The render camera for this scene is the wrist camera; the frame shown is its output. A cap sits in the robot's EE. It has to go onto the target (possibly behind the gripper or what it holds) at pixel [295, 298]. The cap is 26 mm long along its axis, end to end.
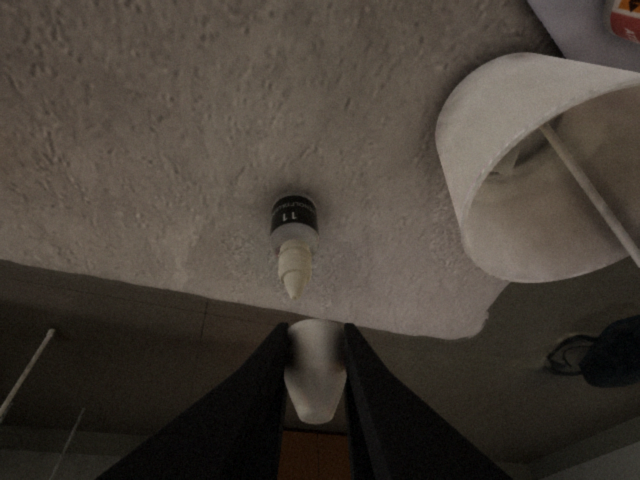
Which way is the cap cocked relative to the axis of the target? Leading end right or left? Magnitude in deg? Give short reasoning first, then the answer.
Leading end at (314, 335)
20 mm back along its center line: (315, 397)
If it were straight, that would be at (316, 397)
The difference has a component of 0.6 px left
At about 3.53 px/mm, that's 0.6 / 3.53 = 0.2 mm
Its tail end leans asin(0.2 / 20) = 1° that way, so its leading end points right
So: right, 1°
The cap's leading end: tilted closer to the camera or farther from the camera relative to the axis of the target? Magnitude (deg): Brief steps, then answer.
Leading end at (314, 335)
20 mm back along its center line: (315, 397)
If it were straight, that would be at (316, 397)
The difference has a component of 0.3 px farther from the camera
At about 1.55 px/mm, that's 0.3 / 1.55 = 0.2 mm
Its tail end leans asin(0.2 / 20) = 1° that way, so its leading end points closer to the camera
So: closer, 1°
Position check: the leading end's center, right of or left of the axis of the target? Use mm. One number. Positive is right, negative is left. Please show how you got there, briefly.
Leading end at (314, 335), target at (295, 298)
Gap along the axis ≈ 18.8 mm
Pushed straight on, it lands at (313, 290)
Its miss has a component of 18.2 px right
Scale that way ≈ 2.7 px/mm
Offset = 18.2 / 2.7 = 6.7 mm
So: 6.7
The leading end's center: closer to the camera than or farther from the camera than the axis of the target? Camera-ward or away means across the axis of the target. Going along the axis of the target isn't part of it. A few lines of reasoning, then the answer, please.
Leading end at (314, 335), target at (295, 298)
Gap along the axis ≈ 18.8 mm
Pushed straight on, it lands at (313, 290)
Its miss has a component of 7.1 px closer to the camera
Scale that way ≈ 1.72 px/mm
Offset = 7.1 / 1.72 = 4.1 mm
So: closer
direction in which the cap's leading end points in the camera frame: [-0.03, -0.67, 0.74]
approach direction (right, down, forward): [-0.03, -0.67, 0.74]
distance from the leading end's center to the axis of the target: 7.9 mm
